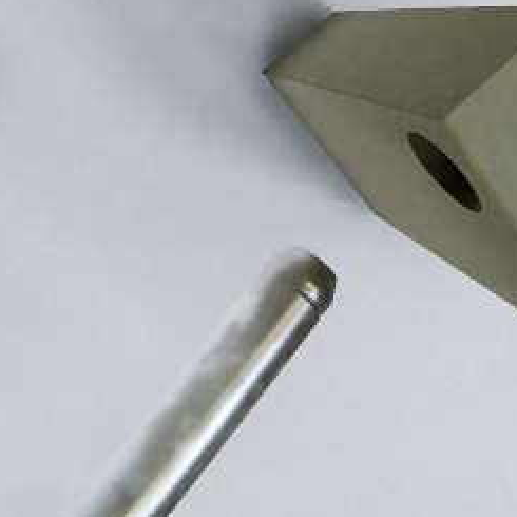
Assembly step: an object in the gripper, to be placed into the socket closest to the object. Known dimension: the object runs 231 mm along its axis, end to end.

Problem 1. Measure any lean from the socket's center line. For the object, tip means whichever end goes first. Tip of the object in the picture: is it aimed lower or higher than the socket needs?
higher
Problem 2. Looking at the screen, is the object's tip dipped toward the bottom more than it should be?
No
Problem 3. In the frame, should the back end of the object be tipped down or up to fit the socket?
up
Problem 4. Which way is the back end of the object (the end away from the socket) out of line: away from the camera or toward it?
Toward it
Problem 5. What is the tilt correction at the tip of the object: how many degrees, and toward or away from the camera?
16.3° toward the camera
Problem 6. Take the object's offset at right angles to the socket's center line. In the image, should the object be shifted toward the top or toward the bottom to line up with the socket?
Toward the bottom
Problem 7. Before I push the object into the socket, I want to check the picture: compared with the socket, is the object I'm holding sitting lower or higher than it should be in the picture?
higher
